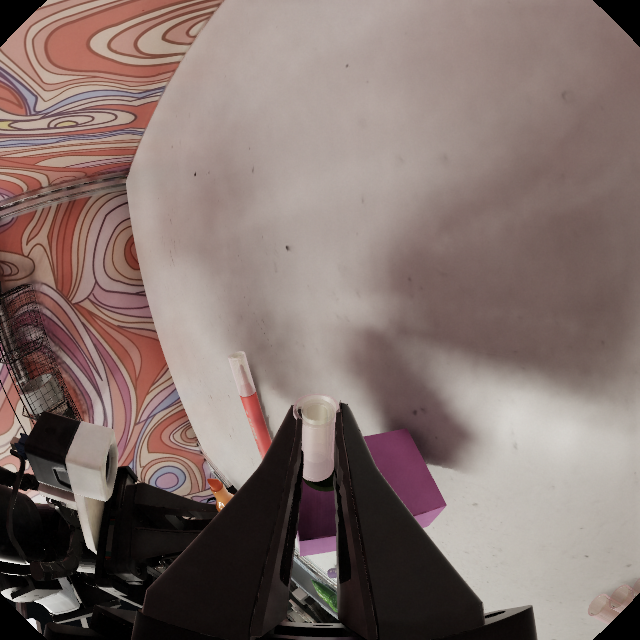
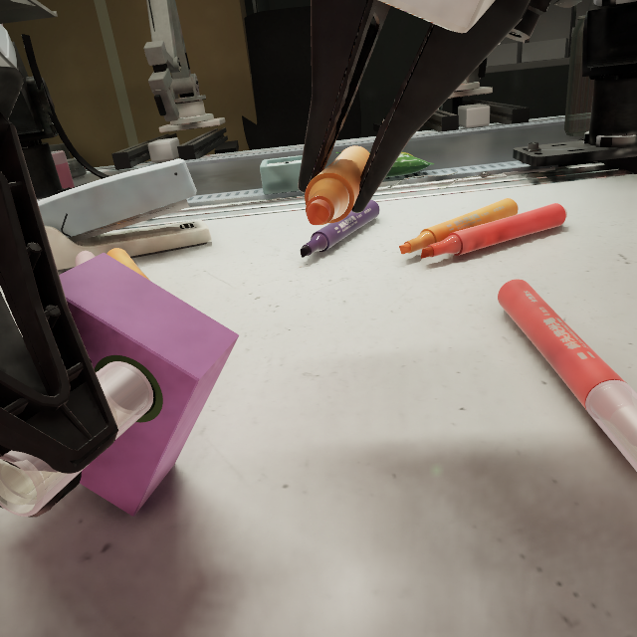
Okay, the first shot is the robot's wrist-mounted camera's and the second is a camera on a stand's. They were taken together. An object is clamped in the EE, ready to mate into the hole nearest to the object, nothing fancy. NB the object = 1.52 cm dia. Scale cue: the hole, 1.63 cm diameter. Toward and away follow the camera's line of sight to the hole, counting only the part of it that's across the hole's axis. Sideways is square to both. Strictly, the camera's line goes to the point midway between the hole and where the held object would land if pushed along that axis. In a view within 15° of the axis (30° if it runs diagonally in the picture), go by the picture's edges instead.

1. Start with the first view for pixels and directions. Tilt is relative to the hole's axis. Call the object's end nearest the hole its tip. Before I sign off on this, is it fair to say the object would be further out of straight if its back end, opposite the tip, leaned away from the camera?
No
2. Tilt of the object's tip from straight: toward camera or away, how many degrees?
Away, 2°
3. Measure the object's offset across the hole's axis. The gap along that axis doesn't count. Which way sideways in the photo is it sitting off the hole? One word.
left
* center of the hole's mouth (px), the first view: [325, 470]
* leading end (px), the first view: [315, 465]
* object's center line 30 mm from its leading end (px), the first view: [316, 421]
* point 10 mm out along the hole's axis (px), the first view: [326, 458]
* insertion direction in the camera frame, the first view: [-0.04, 0.88, 0.48]
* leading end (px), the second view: [126, 388]
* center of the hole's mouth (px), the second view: [127, 389]
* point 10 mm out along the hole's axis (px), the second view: [103, 412]
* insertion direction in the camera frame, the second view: [0.28, -0.42, 0.86]
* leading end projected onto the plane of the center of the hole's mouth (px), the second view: [135, 381]
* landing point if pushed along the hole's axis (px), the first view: [315, 470]
